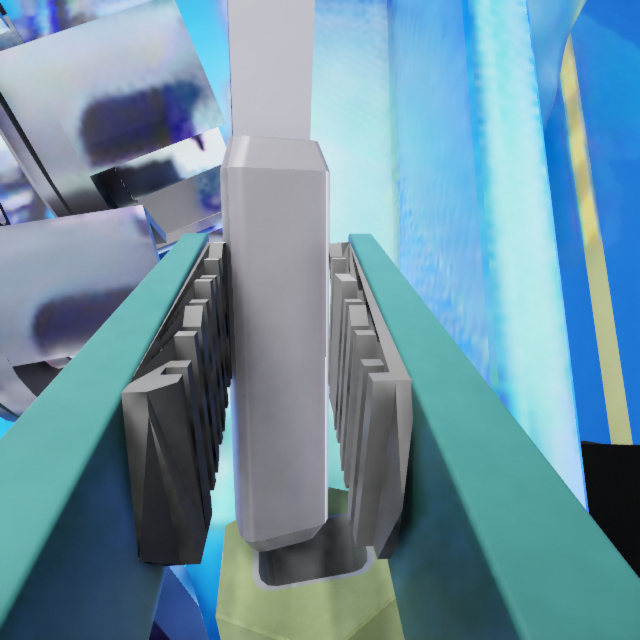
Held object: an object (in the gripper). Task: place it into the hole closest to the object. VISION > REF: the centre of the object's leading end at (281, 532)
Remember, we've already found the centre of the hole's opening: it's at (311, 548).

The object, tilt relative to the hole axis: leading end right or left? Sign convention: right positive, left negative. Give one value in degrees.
-6
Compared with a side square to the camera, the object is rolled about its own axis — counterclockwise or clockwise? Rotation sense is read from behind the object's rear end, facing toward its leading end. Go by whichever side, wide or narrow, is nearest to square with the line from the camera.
Counterclockwise
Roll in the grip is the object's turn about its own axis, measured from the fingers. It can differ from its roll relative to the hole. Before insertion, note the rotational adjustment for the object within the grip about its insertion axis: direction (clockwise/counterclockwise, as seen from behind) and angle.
Clockwise, 16°
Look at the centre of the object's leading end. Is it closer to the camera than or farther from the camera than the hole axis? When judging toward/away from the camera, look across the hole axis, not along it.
Farther
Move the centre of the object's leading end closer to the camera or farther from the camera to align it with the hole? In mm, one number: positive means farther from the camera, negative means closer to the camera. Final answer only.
-3
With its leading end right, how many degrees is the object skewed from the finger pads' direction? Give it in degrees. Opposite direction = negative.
0
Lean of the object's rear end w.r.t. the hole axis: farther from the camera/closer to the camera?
Farther
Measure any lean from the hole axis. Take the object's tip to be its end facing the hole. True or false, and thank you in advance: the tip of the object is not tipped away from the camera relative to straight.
True
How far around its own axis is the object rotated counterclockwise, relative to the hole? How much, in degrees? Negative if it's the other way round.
14
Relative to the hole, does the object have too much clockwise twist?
No.
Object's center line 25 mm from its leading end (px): (279, 421)
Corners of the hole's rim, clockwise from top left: (258, 530), (356, 513), (372, 568), (258, 589)
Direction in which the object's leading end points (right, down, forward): [0.00, 0.97, 0.23]
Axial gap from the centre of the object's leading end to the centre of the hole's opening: 3 mm
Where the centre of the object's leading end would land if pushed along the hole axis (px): (283, 542)
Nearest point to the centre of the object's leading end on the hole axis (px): (310, 538)
